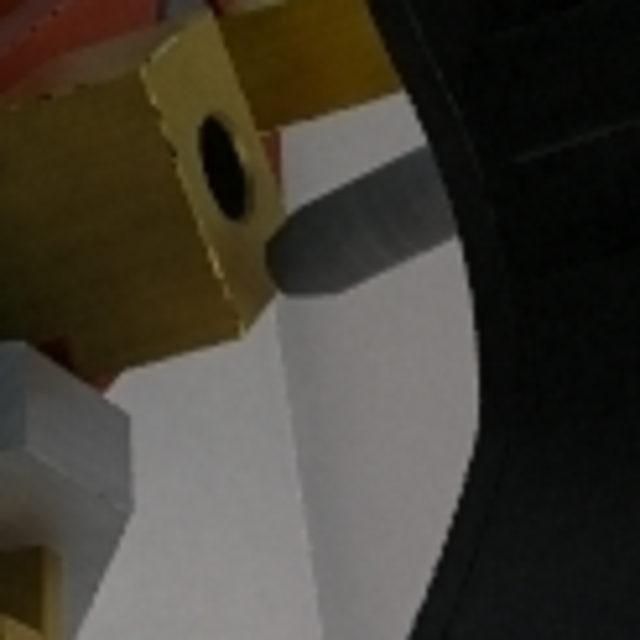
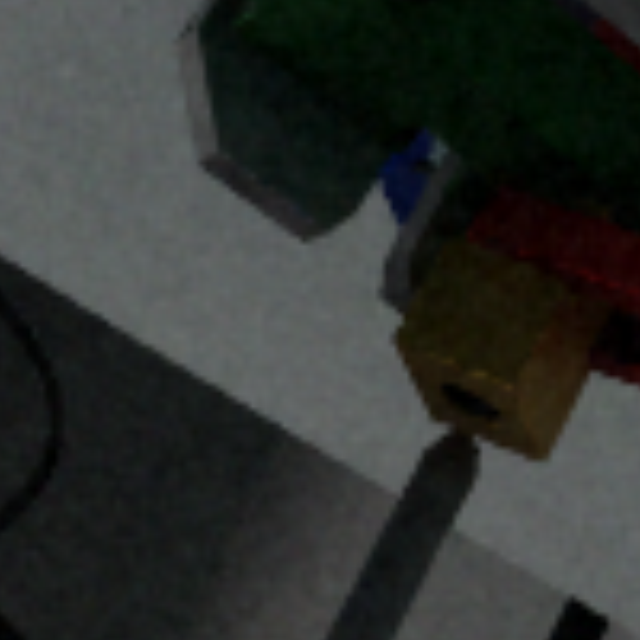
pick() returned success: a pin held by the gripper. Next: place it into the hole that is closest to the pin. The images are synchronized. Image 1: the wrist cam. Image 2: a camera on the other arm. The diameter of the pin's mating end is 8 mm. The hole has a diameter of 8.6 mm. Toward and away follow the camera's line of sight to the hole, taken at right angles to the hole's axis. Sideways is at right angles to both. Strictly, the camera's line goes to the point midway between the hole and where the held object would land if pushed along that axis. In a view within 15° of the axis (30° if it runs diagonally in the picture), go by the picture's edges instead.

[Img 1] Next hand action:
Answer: Tilt the pin's back end 9° toward the bottom of the picture, pivoting on its leading end. Move the pin 0.94 cm toward the top of the picture. Then guide it straight in.
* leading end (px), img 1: (277, 270)
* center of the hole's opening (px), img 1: (226, 168)
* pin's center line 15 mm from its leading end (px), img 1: (430, 195)
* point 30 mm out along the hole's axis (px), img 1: (555, 67)
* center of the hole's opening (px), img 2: (469, 404)
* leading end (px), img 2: (463, 440)
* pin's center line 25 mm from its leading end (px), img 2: (380, 597)
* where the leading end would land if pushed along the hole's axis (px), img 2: (469, 428)
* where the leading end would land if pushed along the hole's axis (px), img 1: (257, 276)
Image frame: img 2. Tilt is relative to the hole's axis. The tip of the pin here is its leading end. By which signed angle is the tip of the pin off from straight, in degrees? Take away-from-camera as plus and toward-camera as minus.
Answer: +9°
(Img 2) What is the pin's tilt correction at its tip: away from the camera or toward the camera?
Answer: The tip needs 9° toward the camera.
